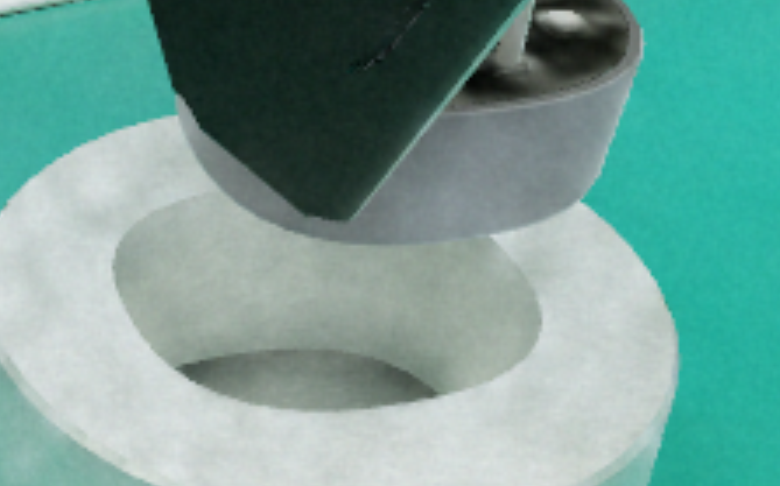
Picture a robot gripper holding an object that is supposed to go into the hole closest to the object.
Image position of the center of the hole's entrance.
(325, 286)

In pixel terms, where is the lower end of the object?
(383, 143)

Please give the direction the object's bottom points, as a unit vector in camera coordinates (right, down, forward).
[-0.05, 0.80, 0.59]

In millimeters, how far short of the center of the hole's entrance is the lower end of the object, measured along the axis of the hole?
11.6 mm

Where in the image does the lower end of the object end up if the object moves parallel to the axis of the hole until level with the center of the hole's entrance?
(358, 288)

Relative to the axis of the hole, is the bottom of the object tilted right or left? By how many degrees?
1° left

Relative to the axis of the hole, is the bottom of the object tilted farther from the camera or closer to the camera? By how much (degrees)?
1° farther

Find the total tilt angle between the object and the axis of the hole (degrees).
1
